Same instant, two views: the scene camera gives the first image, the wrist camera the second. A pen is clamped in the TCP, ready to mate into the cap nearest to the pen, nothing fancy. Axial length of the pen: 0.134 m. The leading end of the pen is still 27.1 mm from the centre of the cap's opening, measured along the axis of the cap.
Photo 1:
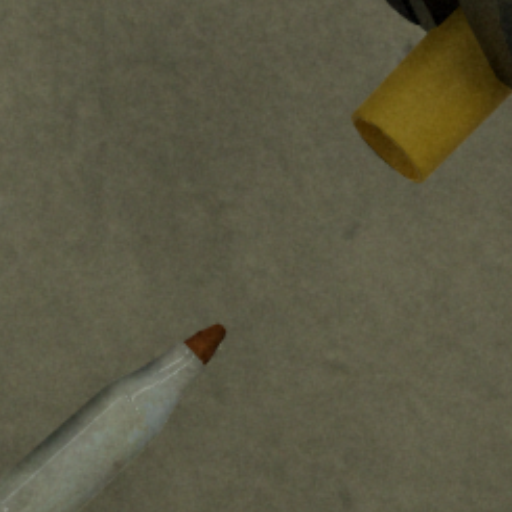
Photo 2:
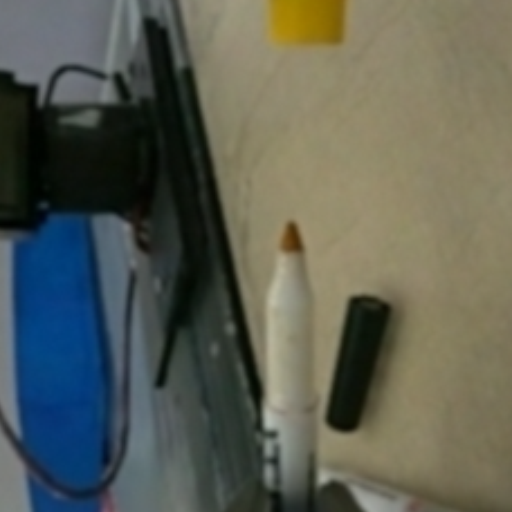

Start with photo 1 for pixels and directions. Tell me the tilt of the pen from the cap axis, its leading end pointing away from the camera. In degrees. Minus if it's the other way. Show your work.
If it were straight, the pen would be seen about 80° from end-on
It's seen about 84° from end-on
Its tail end leans 84 - 80 = 4° farther from the camera, so its leading end points closer to the camera
=> -4
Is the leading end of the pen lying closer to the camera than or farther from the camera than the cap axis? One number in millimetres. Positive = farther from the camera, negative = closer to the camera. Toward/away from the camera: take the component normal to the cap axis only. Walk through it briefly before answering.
Photo 1: leading end at (223, 326), cap at (386, 149)
Photo 2: leading end at (291, 221), cap at (306, 41)
Let g be the gap along the axis, d the offset away from photo 1's camera, and s the offset to the right in photo 1
s ≈ 0.6 mm
In photo 1 it looks 25.9 mm out along the axis: 0.98 g + 0.21 d = 25.9
In photo 2 it looks -1.7 mm across the axis (right is positive): 0.79 d + 0.61 s = -1.7
Solving: g = 27.0 mm, d = -2.6 mm
=> -2.6
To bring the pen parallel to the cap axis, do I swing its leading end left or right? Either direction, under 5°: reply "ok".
ok
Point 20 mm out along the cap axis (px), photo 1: (261, 279)
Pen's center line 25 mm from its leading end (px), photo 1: (52, 483)
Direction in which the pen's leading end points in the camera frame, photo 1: [0.73, -0.67, 0.16]
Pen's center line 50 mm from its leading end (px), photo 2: (292, 466)
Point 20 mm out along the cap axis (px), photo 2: (303, 172)
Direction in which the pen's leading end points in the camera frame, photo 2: [0.02, -0.79, -0.61]
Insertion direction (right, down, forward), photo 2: [0.03, -0.84, -0.54]
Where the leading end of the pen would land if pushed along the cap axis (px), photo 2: (294, 43)
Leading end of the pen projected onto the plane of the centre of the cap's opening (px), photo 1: (394, 149)
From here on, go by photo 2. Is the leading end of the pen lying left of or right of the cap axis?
Left
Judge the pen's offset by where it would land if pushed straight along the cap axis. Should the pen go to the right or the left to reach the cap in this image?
The right
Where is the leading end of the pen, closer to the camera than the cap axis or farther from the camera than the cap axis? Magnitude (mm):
Closer, 2.1 mm
